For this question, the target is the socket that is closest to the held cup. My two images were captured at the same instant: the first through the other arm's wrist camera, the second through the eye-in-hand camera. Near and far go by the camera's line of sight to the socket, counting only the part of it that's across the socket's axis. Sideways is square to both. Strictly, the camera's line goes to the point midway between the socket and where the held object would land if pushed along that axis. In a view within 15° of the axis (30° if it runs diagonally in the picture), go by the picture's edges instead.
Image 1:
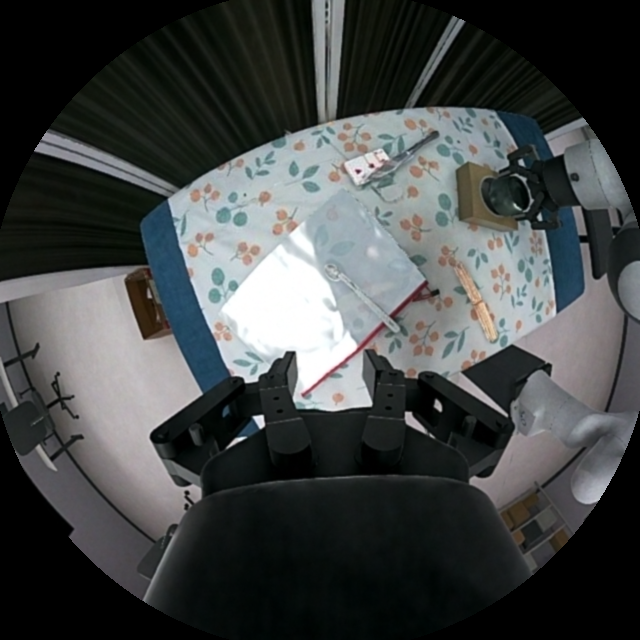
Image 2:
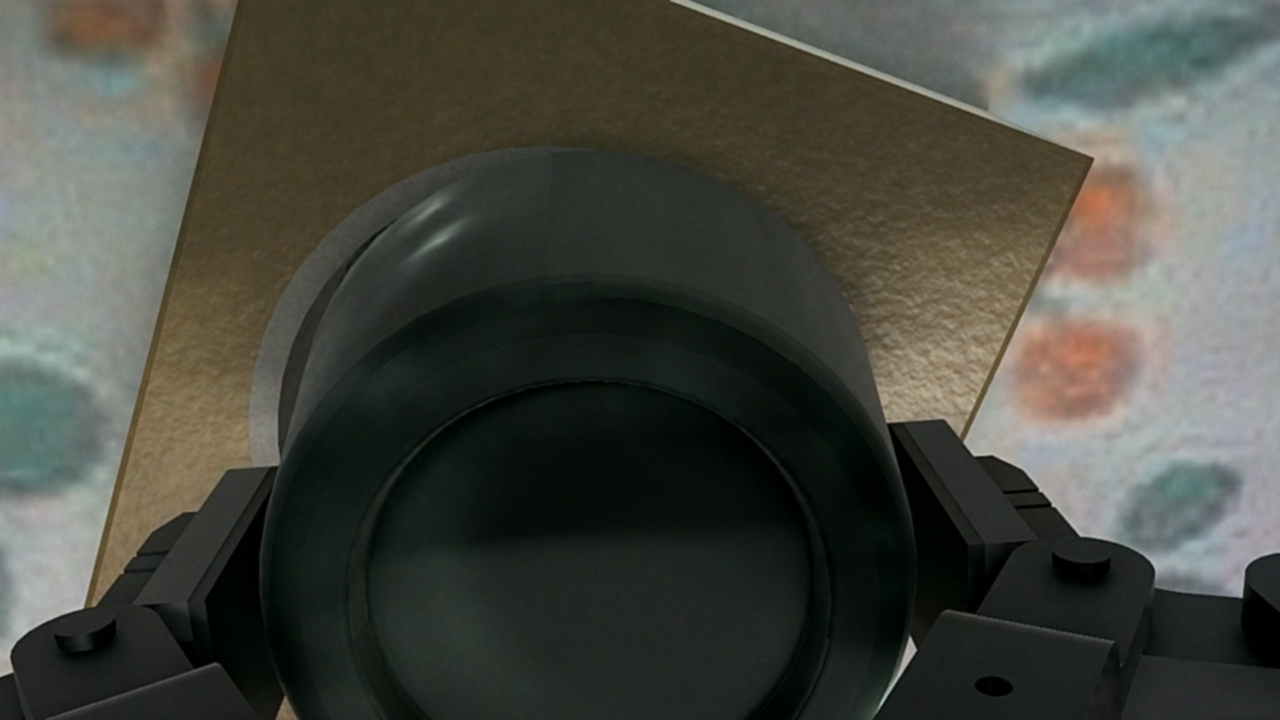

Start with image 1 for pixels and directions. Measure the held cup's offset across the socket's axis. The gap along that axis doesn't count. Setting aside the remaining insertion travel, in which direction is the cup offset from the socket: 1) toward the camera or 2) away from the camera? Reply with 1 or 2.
2
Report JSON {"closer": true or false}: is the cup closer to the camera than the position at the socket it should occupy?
{"closer": false}
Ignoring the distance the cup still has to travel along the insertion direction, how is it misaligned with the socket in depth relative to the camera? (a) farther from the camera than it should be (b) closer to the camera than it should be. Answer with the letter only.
a
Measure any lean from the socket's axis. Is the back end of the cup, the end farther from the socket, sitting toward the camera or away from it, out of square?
Away from it
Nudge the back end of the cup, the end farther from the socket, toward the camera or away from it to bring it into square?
Toward the camera
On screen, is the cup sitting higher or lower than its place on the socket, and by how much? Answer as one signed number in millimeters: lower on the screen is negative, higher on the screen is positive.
-6.7 mm
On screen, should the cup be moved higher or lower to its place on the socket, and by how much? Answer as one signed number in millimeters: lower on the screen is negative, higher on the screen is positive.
+6.7 mm
